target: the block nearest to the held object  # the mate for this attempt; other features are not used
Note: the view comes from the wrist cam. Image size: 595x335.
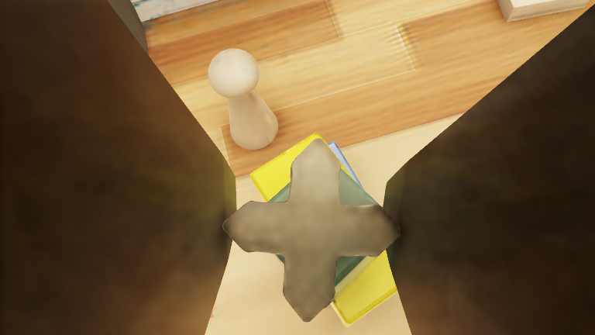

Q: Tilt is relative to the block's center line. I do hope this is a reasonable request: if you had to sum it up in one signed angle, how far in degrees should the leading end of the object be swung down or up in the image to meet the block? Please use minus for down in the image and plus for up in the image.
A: -15°

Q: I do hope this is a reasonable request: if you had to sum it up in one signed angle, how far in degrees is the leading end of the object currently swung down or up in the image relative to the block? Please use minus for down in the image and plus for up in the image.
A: +15°

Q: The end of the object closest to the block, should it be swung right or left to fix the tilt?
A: It should be swung right.

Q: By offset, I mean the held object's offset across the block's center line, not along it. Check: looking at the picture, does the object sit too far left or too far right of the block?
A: Too far left

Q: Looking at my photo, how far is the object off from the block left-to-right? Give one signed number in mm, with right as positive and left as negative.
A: -3.1 mm

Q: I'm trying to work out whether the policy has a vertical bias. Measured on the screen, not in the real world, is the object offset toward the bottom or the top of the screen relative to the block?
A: Bottom

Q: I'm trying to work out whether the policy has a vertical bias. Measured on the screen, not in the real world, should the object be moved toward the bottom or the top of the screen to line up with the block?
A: Top
